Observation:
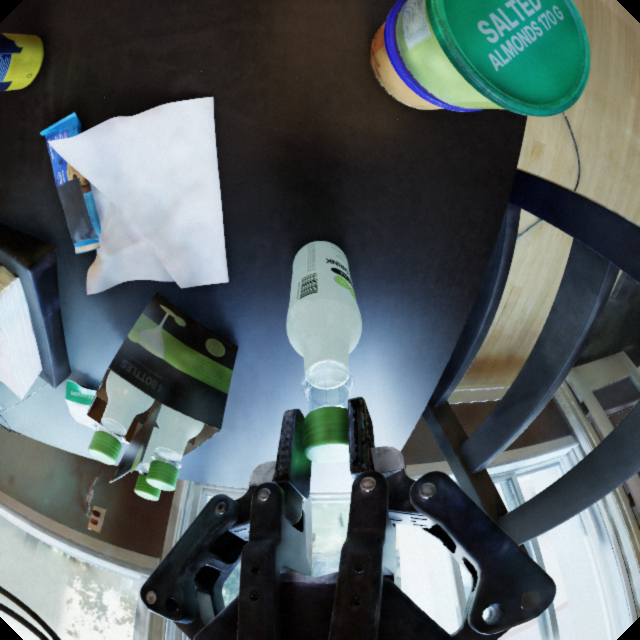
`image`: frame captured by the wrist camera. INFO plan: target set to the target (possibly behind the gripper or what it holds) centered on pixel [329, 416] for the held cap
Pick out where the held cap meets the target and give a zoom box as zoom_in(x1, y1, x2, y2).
zoom_in(280, 380, 380, 480)
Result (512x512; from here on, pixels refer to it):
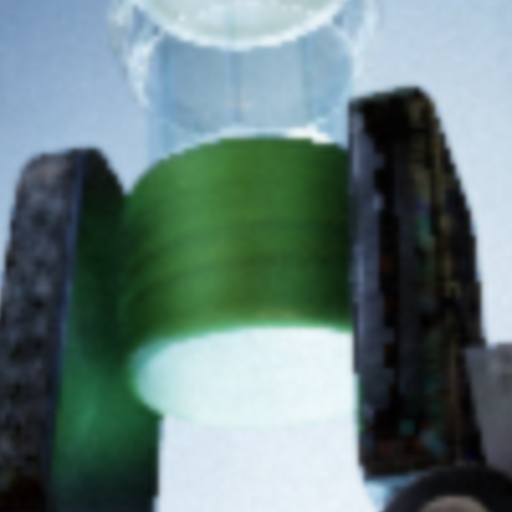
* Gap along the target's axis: 4 mm
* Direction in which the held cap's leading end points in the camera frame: [-0.01, -0.65, 0.76]
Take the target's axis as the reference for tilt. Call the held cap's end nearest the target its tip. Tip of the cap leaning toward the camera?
Yes
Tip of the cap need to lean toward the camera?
No
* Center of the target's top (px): (254, 188)
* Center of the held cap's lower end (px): (260, 205)
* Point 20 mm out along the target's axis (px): (266, 374)
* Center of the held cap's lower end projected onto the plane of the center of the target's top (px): (258, 173)
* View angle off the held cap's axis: 60 deg
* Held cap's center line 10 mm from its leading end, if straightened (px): (266, 299)
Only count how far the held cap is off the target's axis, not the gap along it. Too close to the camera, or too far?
Too close.
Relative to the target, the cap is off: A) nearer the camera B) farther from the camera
A
